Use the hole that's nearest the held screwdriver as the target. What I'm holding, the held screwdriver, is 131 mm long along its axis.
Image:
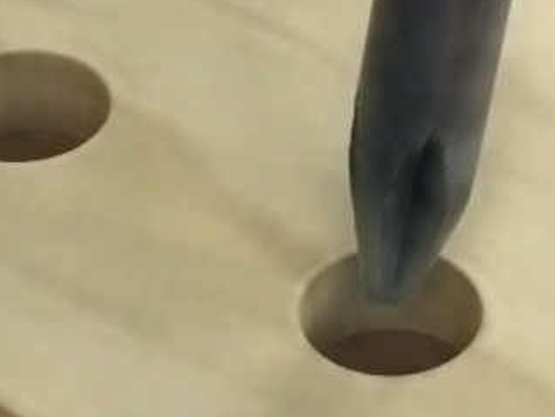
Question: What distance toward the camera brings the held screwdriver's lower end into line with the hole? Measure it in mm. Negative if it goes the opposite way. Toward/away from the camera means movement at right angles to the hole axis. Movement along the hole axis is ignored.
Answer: -0.6

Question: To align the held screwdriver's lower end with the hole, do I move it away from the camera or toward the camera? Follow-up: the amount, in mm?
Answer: 0.6 mm away

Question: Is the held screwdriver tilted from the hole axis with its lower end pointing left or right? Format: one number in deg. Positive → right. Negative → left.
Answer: -8

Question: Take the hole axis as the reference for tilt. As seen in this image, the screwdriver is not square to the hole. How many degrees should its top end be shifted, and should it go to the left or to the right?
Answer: 8 degrees, to the left

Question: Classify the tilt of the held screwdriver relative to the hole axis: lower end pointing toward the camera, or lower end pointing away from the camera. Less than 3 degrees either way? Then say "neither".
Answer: Toward

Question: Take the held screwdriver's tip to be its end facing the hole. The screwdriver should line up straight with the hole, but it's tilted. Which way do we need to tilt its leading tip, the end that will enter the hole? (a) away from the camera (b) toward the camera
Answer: a

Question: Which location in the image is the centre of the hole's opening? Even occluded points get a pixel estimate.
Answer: [390, 309]

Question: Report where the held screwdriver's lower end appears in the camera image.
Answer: [386, 293]

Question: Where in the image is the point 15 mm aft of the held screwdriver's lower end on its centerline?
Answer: [414, 144]

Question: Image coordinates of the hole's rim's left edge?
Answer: [298, 309]

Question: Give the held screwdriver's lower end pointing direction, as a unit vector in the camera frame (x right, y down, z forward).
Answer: [-0.22, 0.78, 0.59]

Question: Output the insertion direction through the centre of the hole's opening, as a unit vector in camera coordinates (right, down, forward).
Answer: [-0.08, 0.73, 0.68]

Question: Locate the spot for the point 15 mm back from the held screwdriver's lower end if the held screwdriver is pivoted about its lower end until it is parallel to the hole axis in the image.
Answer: [386, 152]

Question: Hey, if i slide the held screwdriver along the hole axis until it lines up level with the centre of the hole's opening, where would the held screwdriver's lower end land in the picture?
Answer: [386, 314]

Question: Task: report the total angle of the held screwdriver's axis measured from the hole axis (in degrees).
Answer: 10
